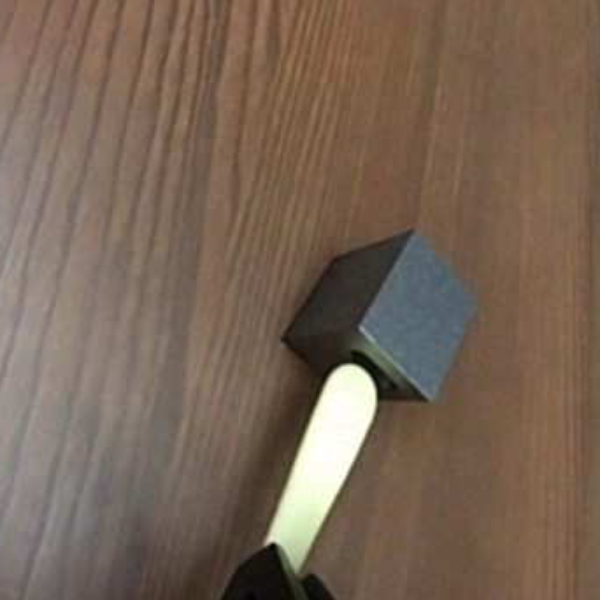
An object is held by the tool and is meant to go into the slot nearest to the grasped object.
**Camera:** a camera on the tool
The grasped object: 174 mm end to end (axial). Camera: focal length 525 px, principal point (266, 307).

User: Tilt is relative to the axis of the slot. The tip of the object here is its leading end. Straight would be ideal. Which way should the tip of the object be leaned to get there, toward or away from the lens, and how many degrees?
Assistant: Toward the lens, 8°
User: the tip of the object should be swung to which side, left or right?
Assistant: right
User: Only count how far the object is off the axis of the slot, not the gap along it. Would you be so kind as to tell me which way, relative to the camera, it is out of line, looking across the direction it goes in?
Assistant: Away from the camera
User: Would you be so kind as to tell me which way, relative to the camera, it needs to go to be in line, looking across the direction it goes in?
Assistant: Toward the camera
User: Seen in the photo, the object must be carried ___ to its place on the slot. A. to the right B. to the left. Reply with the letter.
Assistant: A
